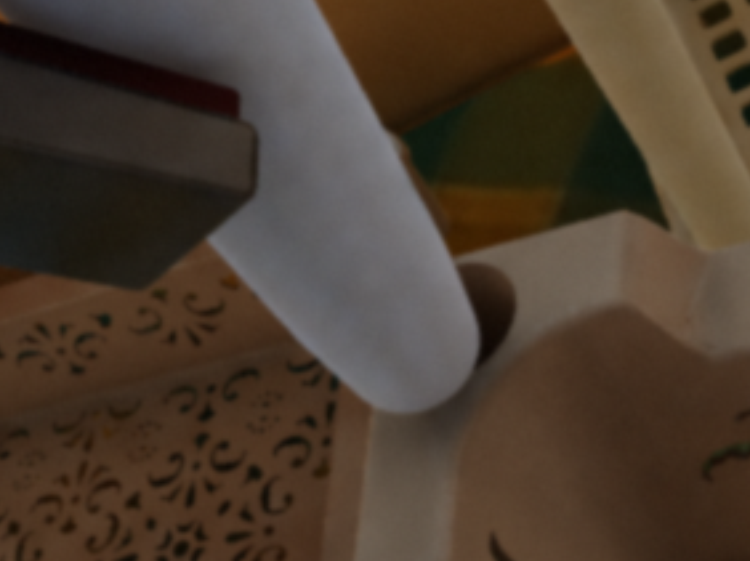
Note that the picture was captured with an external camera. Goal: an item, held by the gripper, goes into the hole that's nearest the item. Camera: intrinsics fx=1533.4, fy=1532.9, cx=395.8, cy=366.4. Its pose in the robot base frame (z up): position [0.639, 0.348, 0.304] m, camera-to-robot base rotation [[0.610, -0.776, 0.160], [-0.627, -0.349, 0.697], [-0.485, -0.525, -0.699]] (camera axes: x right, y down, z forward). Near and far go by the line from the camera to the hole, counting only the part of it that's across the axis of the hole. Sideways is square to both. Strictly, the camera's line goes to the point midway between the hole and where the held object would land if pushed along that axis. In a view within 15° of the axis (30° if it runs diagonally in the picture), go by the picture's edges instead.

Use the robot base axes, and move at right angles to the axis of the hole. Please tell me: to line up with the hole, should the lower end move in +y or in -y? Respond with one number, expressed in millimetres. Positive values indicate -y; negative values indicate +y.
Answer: -5

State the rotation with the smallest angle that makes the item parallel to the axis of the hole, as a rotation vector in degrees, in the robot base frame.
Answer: [-21, 2, 0]

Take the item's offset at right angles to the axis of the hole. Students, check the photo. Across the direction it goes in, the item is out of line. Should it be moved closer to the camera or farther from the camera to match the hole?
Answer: Farther

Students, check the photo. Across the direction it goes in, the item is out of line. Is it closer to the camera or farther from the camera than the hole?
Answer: Closer

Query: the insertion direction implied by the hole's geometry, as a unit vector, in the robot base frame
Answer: [0.00, 0.00, -1.00]

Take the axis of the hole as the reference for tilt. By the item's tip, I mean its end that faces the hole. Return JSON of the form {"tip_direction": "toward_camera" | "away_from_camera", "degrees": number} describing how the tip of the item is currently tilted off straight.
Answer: {"tip_direction": "away_from_camera", "degrees": 21}

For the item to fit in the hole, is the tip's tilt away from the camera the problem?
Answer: Yes

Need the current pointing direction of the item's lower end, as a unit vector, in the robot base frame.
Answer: [0.04, 0.36, -0.93]

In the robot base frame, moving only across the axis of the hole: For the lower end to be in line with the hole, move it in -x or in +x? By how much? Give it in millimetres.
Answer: +x, 7 mm
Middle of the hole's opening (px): (451, 322)
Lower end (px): (410, 346)
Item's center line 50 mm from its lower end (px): (249, 119)
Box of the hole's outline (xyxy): [388, 262, 517, 385]
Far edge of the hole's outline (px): (418, 285)
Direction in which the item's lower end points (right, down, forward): [0.25, 0.34, 0.91]
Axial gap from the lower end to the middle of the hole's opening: 7 mm
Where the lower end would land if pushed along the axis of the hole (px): (443, 383)
